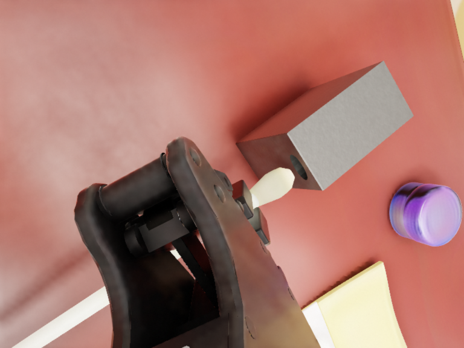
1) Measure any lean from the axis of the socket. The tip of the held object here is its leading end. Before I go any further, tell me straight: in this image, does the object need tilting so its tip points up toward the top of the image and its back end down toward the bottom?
Yes
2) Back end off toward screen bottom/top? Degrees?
Toward screen top, 5°
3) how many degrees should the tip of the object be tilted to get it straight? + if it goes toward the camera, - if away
-9°
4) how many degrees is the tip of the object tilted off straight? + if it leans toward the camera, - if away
+9°
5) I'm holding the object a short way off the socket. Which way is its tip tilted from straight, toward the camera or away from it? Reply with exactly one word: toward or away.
toward
